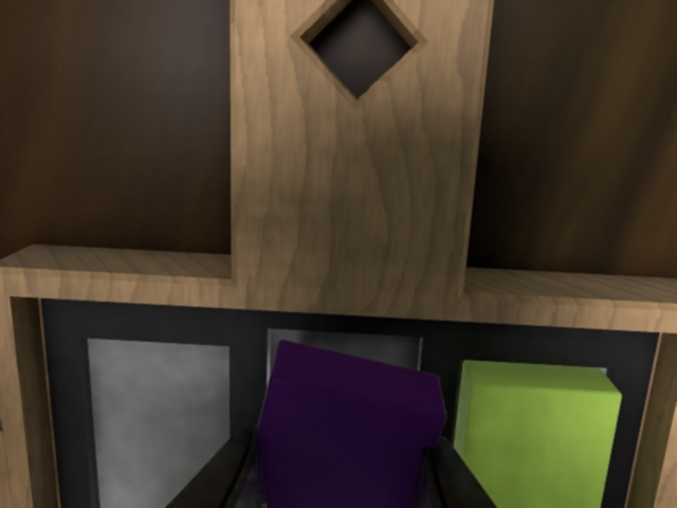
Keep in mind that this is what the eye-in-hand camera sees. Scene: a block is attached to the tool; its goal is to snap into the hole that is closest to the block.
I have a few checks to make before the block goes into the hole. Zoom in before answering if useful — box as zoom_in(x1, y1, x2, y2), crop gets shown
zoom_in(150, 98, 560, 508)
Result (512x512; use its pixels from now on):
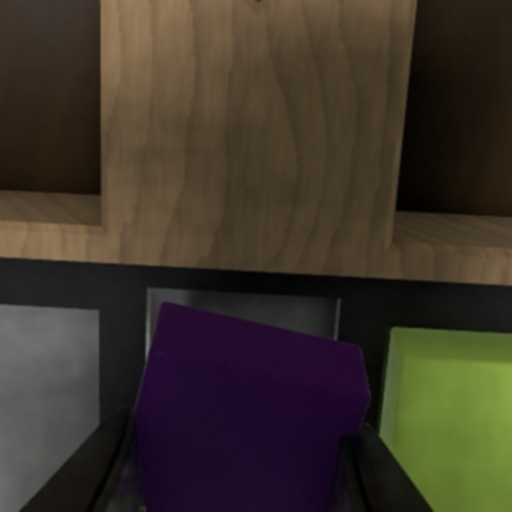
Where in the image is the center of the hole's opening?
[239, 380]
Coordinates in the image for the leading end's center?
[237, 401]
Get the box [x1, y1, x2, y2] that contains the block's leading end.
[123, 297, 362, 492]
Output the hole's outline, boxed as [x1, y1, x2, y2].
[143, 286, 341, 467]
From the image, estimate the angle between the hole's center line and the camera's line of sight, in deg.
30
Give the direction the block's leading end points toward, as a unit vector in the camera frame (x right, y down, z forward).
[0.04, -0.41, 0.91]
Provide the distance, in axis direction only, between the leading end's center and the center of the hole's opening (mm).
13.9
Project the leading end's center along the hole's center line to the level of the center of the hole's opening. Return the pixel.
[241, 353]
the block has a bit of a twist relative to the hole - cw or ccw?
cw
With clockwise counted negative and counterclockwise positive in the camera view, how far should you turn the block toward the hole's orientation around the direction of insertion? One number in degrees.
+12°
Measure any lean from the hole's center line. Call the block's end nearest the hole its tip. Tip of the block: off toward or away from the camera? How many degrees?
Toward, 8°
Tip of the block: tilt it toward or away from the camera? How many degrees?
Away, 8°
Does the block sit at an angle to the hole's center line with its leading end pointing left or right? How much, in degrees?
1 degree left
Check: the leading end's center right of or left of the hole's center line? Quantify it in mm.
0.0 mm
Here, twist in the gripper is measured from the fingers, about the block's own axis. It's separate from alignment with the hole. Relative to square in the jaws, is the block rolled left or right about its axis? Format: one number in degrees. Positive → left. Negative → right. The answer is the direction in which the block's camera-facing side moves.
-12
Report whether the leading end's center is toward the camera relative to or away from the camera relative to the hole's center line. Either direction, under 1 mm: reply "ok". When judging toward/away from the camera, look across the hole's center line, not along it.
Toward
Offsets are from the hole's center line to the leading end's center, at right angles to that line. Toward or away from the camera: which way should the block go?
Away from the camera
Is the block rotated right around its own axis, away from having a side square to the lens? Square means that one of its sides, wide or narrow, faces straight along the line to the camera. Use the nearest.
Yes
